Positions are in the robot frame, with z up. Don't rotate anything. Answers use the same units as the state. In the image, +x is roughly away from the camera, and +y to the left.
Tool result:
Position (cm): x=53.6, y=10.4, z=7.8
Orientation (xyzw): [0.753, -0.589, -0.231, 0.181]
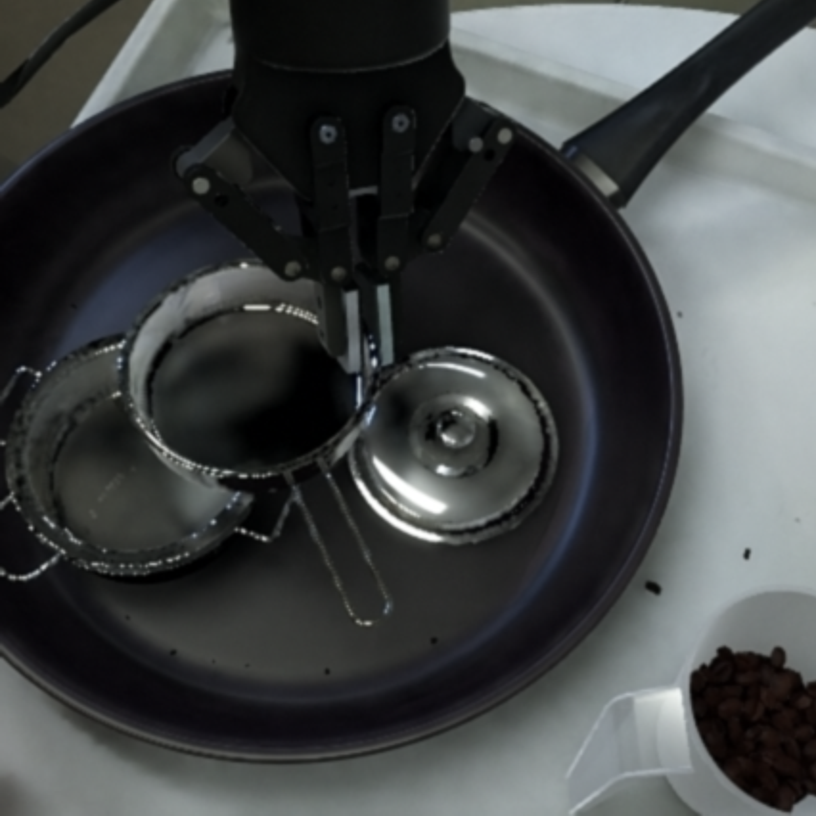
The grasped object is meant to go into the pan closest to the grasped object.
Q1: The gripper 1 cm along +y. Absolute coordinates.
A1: x=53.6, y=11.4, z=7.8
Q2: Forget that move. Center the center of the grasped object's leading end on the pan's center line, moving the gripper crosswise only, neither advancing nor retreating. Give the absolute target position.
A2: x=55.1, y=8.4, z=7.8
